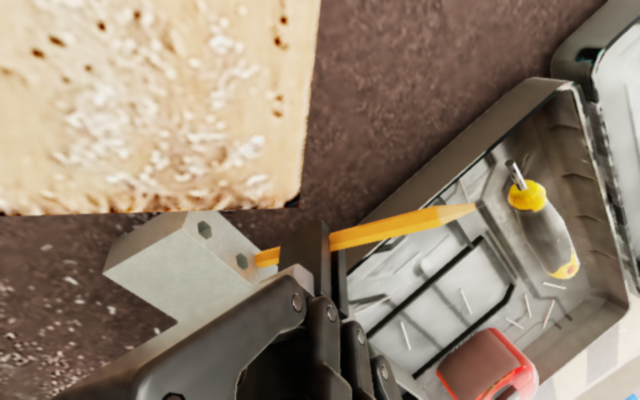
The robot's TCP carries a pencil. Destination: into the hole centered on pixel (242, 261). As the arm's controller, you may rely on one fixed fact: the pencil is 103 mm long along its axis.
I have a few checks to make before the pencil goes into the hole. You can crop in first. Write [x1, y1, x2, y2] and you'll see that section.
[210, 200, 310, 300]
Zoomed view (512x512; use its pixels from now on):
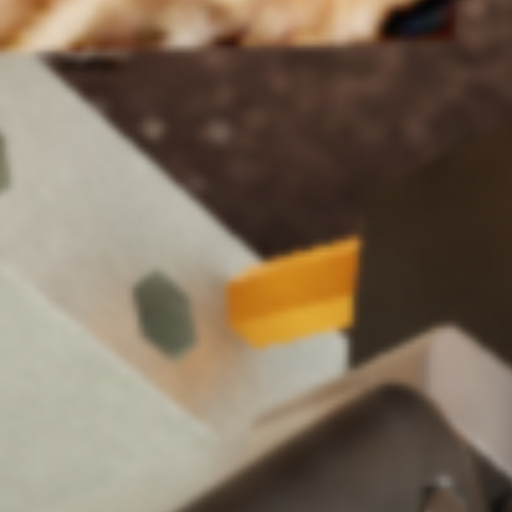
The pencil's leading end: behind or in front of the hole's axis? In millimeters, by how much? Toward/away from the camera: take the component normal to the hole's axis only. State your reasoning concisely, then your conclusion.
Leading end at (253, 306), hole at (165, 315)
Gap along the axis ≈ 2.1 mm
Pushed straight in, it lands at (235, 315)
Its miss has a component of 63.7 px away from the viewer
Scale that way ≈ 6.21 px/mm
Offset = 63.7 / 6.21 = 10.3 mm
Answer: Behind, 10.3 mm
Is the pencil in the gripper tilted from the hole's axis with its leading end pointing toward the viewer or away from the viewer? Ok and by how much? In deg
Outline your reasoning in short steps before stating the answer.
If it were straight, the pencil would be seen about 58° from end-on
It's seen about 47° from end-on
Its back end leans 58 - 47 = 11° toward the viewer, so its leading end points away from the viewer
Answer: Away, 11 degrees
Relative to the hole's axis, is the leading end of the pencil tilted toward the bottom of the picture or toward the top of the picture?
Up
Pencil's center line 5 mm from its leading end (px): (292, 297)
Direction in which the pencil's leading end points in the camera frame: [-0.81, 0.27, 0.52]
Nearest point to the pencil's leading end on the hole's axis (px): (183, 306)
